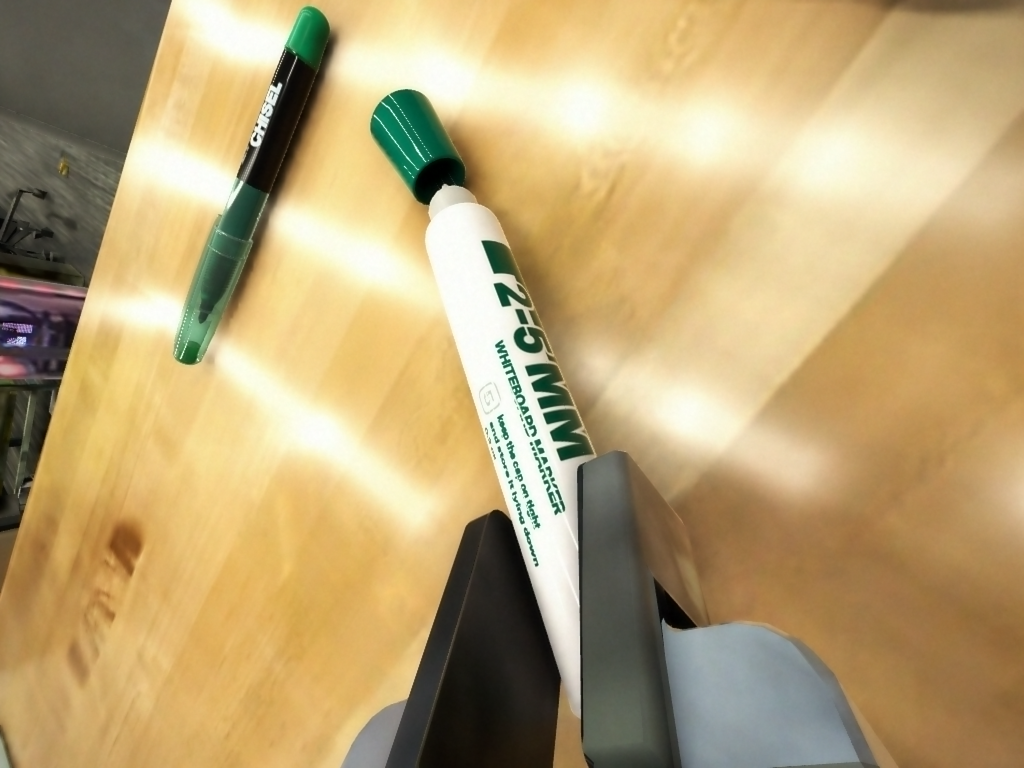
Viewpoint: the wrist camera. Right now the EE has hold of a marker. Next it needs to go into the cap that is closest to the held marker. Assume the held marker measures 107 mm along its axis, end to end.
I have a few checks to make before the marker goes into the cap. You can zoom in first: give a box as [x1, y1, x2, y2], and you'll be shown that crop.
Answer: [350, 80, 600, 330]
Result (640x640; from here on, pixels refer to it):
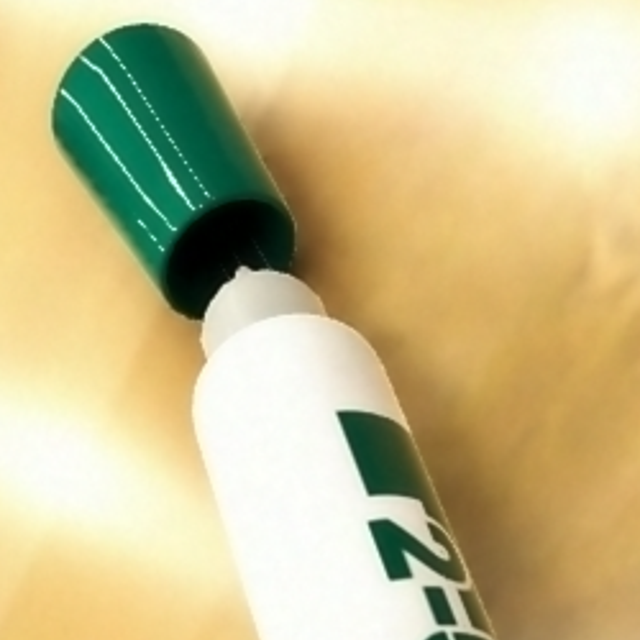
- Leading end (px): (242, 270)
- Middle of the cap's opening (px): (230, 261)
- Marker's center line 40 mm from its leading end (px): (367, 611)
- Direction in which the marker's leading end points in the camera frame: [-0.31, -0.87, 0.37]
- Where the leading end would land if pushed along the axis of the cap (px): (223, 240)

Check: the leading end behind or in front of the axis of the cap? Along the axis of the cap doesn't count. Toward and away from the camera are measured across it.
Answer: In front

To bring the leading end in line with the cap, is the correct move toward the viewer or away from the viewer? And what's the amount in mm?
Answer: Away, 2.8 mm

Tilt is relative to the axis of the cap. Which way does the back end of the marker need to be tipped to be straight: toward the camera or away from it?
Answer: The back end needs to be tipped away from the camera.

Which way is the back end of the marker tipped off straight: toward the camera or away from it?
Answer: The back end is tipped toward the camera.

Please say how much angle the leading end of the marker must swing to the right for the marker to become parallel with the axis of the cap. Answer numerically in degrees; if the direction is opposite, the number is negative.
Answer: -9

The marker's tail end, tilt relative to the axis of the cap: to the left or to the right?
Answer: Left
